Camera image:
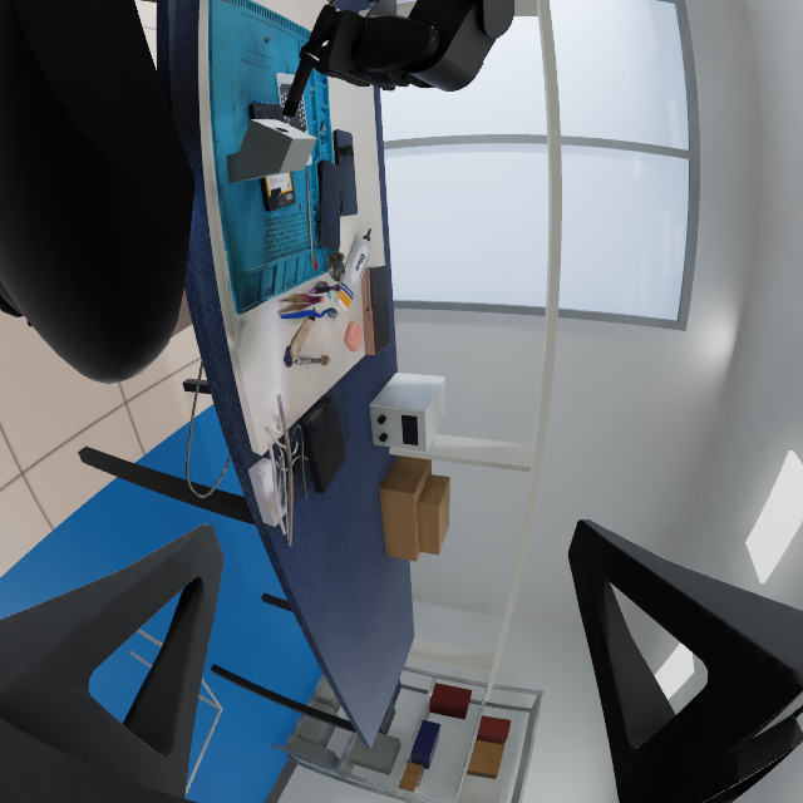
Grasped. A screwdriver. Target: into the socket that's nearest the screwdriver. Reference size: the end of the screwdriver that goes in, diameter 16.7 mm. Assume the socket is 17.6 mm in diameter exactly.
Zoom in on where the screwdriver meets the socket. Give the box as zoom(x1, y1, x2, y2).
zoom(220, 40, 350, 170)
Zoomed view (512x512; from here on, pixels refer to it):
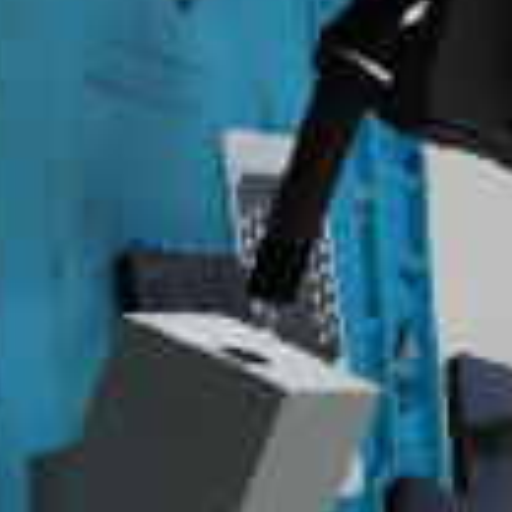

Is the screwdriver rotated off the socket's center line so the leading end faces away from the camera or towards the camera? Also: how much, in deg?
Towards, 5.3 degrees

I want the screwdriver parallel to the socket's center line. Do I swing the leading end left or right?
Left

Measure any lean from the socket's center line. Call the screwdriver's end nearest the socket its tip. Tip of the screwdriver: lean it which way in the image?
Left

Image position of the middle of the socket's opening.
(245, 355)

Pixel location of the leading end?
(268, 300)

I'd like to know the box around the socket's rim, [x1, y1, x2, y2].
[218, 346, 272, 365]

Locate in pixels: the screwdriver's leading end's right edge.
(294, 307)

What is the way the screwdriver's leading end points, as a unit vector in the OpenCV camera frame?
[-0.37, 0.72, 0.58]

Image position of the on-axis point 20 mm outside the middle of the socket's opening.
(269, 297)

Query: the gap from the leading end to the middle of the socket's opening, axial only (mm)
19 mm

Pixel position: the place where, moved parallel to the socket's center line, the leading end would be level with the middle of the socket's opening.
(246, 356)
